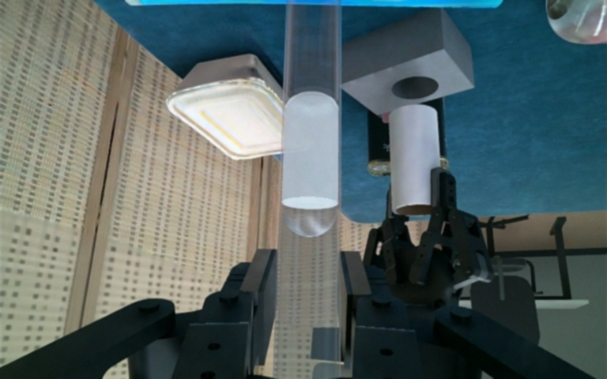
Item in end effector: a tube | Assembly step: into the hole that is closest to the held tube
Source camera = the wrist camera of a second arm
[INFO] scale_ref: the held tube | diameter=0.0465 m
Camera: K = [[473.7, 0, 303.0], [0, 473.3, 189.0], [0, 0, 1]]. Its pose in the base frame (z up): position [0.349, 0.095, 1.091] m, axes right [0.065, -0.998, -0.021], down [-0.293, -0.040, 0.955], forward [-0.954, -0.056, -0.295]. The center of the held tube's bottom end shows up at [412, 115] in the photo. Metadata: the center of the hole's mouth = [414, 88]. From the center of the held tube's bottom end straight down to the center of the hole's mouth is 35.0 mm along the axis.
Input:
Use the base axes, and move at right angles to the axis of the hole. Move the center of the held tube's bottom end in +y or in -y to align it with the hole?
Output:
-y
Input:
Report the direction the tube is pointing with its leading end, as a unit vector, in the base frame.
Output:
[0.00, 0.00, -1.00]
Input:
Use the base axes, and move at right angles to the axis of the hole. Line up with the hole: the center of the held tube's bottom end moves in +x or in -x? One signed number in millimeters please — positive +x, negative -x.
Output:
-8.0
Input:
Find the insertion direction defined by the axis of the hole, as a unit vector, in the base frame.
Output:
[0.00, 0.00, -1.00]
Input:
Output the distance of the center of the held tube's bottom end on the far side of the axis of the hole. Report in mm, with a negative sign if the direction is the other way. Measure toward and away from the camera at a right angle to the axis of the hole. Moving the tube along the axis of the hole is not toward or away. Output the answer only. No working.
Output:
-9.5
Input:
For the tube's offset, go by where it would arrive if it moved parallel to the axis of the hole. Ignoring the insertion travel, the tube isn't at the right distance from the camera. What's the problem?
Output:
It's too close to the camera.
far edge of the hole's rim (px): [415, 99]
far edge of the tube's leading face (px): [413, 125]
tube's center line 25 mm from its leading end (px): [413, 139]
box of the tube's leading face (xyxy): [389, 104, 436, 125]
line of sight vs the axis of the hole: 61°
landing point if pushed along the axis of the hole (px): [411, 84]
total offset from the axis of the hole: 10.2 mm
